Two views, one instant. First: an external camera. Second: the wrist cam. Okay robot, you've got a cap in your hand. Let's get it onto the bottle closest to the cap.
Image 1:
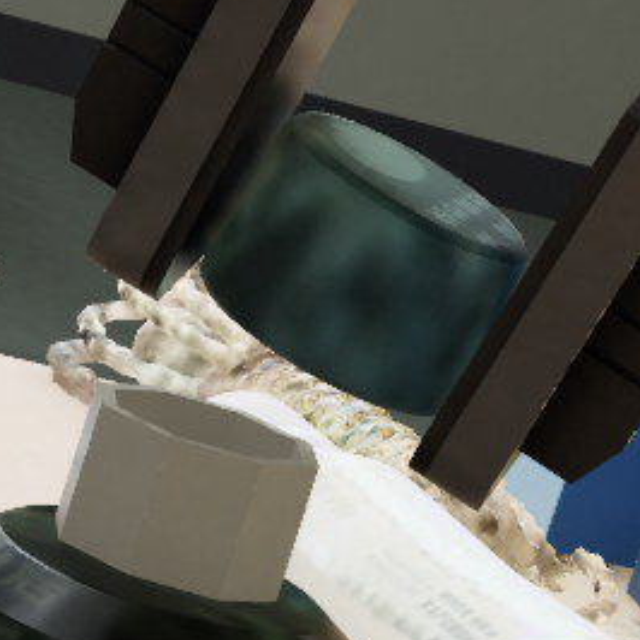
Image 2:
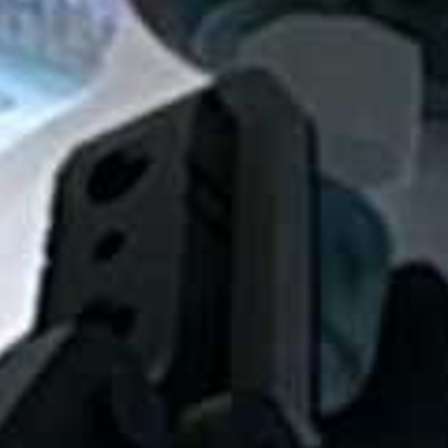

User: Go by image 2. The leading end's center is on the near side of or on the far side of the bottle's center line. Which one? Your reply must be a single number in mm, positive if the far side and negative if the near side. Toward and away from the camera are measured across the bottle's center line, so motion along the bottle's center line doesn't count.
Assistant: -5
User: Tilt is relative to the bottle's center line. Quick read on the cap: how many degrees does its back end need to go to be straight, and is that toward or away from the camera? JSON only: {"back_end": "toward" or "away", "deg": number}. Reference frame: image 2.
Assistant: {"back_end": "away", "deg": 11}
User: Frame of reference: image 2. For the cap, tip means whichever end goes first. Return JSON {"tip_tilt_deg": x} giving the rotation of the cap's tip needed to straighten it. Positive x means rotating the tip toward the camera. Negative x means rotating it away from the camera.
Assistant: {"tip_tilt_deg": 11}
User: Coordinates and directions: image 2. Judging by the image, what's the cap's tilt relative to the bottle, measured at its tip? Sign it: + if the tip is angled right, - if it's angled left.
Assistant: 6°
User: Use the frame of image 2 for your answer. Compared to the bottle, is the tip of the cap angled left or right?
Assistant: Right.
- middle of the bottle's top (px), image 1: (208, 424)
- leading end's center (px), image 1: (319, 341)
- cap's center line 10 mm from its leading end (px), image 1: (380, 238)
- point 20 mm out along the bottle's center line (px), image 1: (282, 192)
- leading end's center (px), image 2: (270, 225)
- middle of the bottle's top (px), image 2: (322, 161)
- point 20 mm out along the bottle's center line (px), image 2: (305, 351)
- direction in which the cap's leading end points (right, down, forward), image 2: [0.15, -0.76, 0.64]
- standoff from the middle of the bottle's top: 9 mm
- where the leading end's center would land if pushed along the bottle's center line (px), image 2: (279, 138)
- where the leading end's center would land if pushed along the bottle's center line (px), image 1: (284, 448)
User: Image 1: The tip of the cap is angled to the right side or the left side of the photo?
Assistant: It is angled to the left side.
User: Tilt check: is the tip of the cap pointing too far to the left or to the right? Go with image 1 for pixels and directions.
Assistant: left
